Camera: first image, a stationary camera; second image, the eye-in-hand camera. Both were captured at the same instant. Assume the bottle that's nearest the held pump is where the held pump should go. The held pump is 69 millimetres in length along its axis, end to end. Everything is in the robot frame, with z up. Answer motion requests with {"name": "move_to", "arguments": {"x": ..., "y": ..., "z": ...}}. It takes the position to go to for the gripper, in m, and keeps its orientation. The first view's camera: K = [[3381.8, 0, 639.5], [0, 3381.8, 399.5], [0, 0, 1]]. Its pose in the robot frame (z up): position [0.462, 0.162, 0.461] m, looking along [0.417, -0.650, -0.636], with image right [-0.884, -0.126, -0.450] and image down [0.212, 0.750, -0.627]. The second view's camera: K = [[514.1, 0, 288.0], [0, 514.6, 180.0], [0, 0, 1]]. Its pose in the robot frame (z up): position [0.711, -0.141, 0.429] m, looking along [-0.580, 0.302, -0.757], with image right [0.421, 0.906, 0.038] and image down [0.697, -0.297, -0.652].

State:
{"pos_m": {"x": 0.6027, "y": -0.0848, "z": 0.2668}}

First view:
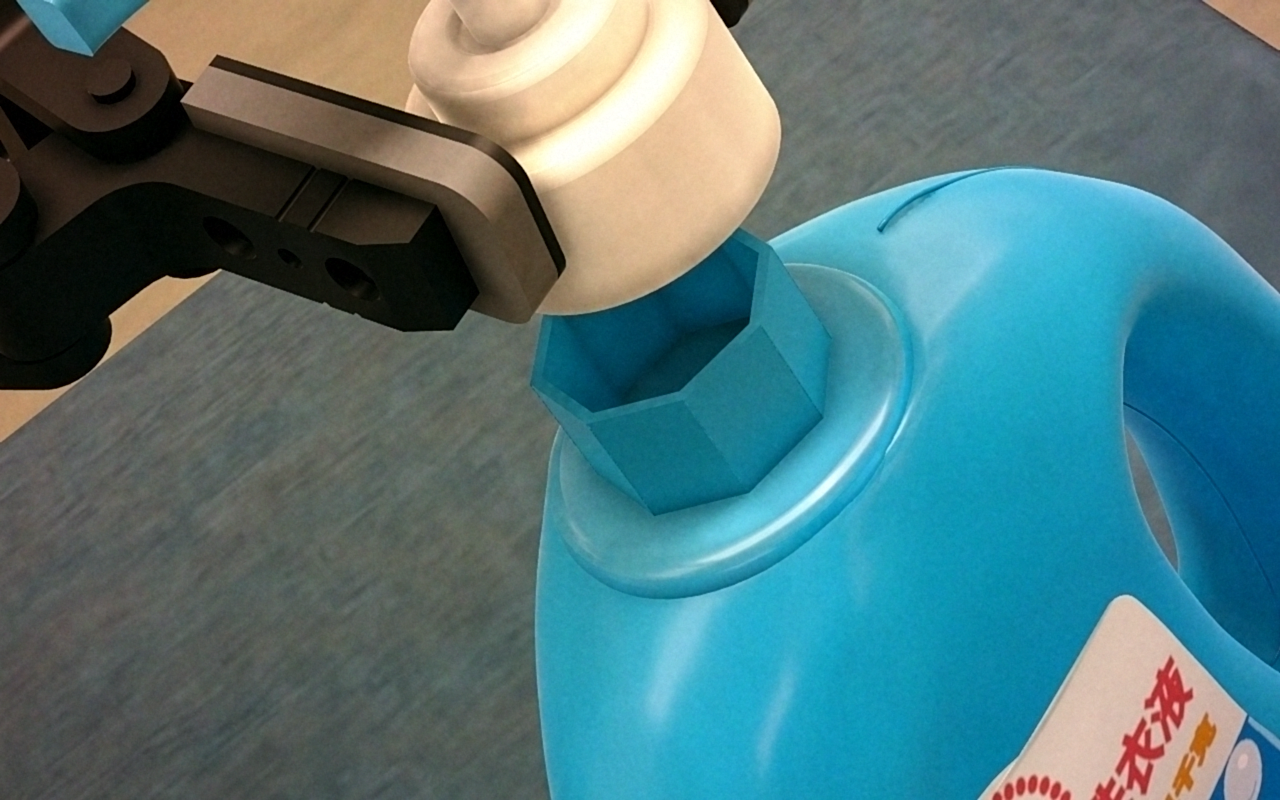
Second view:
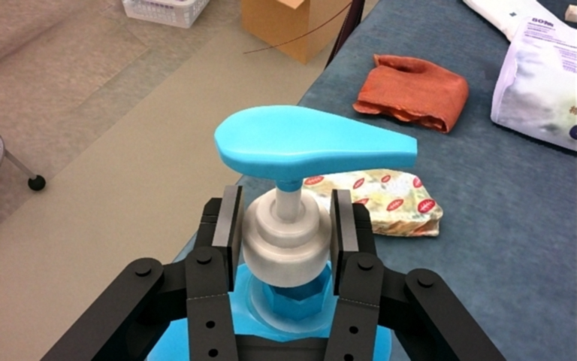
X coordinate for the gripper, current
0.6027
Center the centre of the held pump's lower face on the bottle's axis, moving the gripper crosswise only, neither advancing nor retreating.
{"name": "move_to", "arguments": {"x": 0.6071, "y": -0.0808, "z": 0.2668}}
